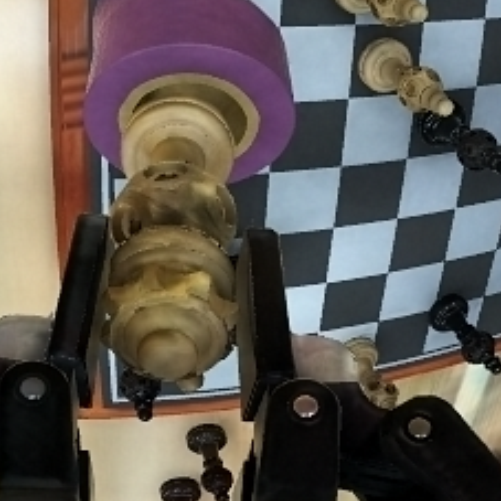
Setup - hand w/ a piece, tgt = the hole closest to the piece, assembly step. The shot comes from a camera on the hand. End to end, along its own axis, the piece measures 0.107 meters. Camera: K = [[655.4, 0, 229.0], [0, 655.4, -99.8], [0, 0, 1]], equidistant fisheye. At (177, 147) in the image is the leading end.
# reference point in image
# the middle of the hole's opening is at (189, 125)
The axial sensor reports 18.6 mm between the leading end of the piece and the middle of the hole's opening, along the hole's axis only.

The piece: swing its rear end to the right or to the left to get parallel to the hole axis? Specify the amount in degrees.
1 deg left

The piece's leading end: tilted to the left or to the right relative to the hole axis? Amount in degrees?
1 deg left

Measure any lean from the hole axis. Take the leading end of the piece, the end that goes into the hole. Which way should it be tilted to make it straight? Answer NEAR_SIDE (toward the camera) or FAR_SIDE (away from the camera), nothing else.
NEAR_SIDE

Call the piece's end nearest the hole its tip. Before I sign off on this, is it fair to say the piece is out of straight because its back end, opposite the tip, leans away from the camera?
No

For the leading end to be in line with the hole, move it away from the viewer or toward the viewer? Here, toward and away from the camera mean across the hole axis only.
Away

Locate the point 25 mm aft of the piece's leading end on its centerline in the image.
(178, 177)

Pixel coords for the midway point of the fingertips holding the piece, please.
(176, 246)

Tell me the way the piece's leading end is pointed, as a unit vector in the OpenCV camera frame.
[-0.08, 0.01, 1.00]

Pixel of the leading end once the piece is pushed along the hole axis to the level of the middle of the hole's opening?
(179, 106)
